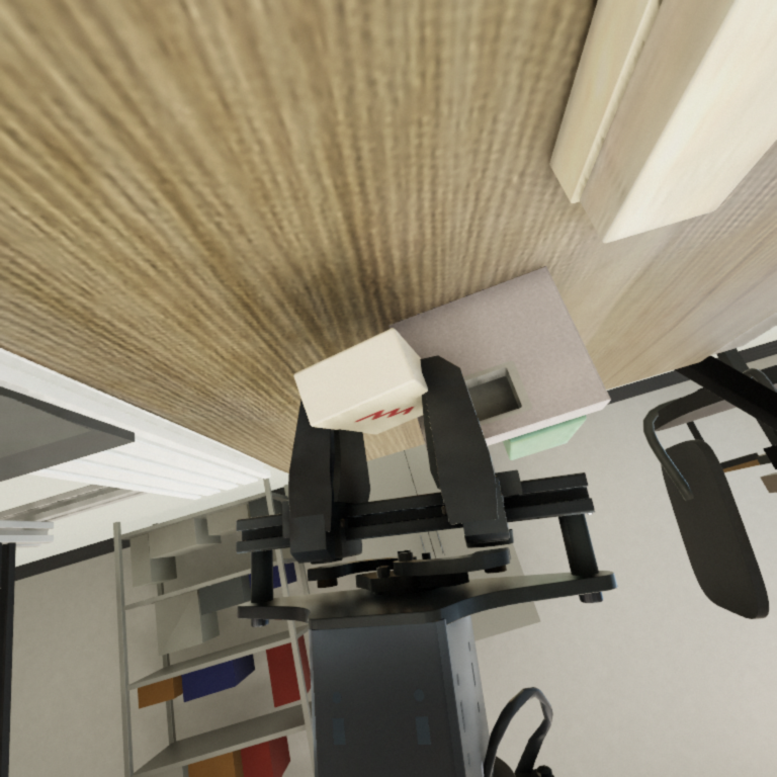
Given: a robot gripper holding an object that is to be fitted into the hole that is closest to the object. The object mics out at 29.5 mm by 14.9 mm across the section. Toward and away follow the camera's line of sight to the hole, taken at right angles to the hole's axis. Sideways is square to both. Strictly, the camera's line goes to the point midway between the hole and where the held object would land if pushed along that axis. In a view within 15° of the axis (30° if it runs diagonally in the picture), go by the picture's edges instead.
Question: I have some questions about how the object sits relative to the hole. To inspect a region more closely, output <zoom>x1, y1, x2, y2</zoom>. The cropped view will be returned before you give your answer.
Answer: <zoom>240, 160, 630, 550</zoom>
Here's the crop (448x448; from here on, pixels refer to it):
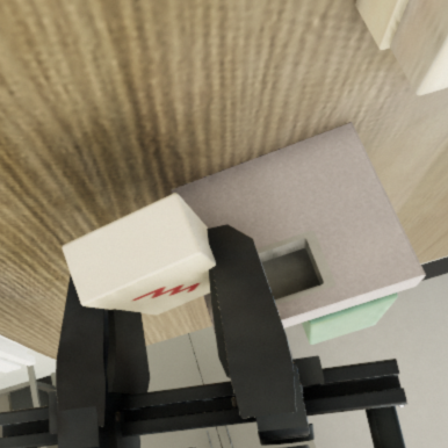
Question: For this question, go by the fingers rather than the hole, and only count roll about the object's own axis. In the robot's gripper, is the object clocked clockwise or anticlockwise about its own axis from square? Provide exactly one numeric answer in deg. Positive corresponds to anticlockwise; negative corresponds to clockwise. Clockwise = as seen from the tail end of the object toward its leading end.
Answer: +13
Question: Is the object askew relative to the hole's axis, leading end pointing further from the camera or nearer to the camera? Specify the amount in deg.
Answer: Further, 8°
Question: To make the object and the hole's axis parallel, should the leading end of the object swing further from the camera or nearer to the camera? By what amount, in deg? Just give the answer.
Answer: Nearer, 8°
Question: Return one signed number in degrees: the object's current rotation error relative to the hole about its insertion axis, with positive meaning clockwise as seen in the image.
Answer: -4
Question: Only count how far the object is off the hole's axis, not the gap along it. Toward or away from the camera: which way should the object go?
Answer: Toward the camera
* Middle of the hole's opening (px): (268, 275)
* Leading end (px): (187, 278)
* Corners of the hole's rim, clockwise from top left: (215, 268), (305, 237), (324, 283), (230, 314)
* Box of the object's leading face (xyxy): [140, 240, 237, 315]
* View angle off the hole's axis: 15°
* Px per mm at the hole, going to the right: 3.1
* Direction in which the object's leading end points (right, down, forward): [0.24, 0.14, 0.96]
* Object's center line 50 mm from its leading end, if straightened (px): (142, 226)
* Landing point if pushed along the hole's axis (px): (189, 280)
